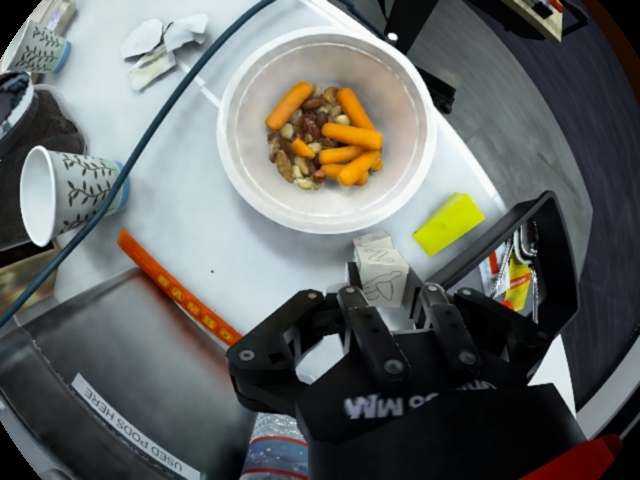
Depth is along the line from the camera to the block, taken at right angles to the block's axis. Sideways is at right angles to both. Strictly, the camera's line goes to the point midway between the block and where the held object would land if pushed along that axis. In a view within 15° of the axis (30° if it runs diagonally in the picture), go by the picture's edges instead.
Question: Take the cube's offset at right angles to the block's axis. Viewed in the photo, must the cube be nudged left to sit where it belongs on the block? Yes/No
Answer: No

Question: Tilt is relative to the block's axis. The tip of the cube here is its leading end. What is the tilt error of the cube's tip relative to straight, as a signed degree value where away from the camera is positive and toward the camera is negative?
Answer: -5°

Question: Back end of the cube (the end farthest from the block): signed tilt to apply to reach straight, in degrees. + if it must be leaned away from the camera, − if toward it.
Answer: -5°

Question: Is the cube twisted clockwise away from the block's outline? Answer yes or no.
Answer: Yes

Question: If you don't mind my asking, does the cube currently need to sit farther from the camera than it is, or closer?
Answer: farther

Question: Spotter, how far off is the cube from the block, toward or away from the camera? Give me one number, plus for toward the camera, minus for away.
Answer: +4.3 mm
